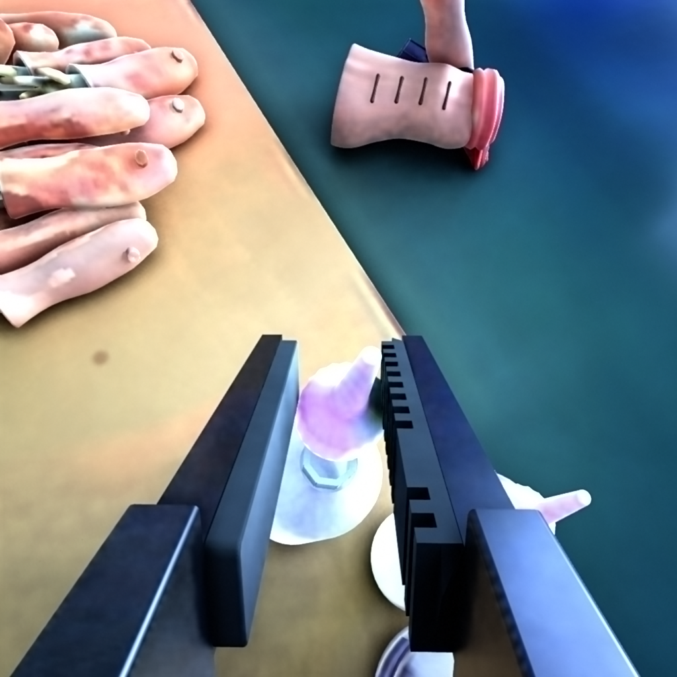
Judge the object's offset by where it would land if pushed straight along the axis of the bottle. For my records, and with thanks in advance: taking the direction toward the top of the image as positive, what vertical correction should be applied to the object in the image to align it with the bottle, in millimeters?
-3.0 mm
